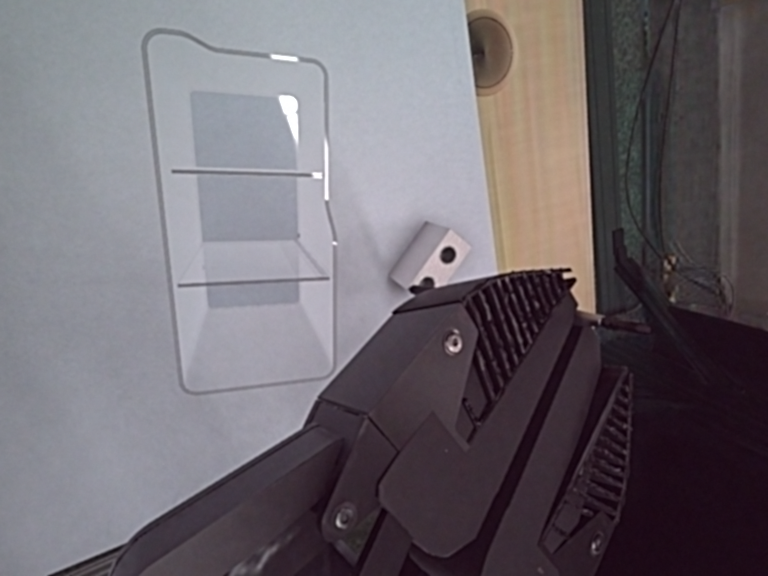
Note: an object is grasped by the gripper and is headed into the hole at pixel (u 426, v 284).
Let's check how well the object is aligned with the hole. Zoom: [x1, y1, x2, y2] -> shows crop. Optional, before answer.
[340, 250, 440, 350]
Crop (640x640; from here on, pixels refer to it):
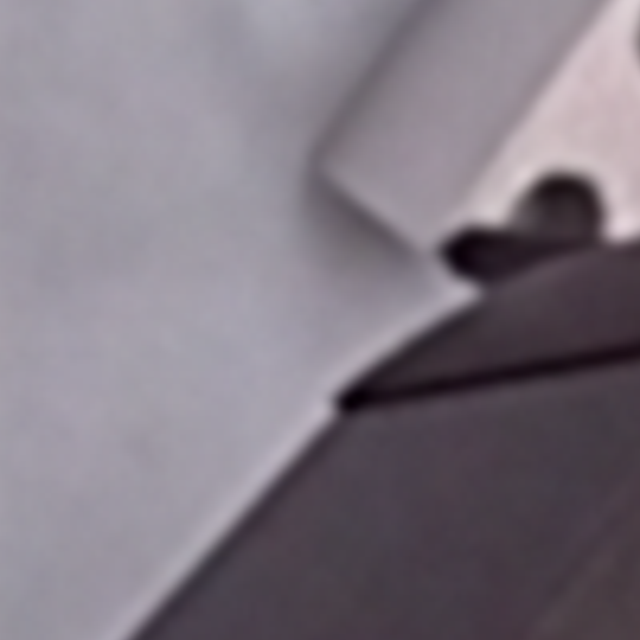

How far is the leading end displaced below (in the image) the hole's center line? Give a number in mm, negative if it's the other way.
2

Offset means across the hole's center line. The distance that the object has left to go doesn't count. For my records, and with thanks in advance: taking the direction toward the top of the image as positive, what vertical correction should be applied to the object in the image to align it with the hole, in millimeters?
+2 mm

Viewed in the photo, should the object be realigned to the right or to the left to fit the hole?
Right

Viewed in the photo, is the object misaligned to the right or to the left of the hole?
Left

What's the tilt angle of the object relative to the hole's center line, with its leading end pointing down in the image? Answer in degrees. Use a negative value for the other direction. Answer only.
12

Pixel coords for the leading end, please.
[458, 252]

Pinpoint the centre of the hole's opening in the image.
[555, 223]

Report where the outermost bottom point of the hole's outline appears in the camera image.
[553, 276]

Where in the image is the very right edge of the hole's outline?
[605, 219]

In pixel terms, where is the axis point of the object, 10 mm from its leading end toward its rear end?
[504, 259]

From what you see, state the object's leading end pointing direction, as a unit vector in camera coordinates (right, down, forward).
[-0.34, -0.07, 0.94]

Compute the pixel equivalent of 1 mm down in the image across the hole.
10.2

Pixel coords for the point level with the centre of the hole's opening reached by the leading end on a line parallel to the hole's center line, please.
[456, 250]

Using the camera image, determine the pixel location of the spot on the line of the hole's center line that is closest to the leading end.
[558, 225]
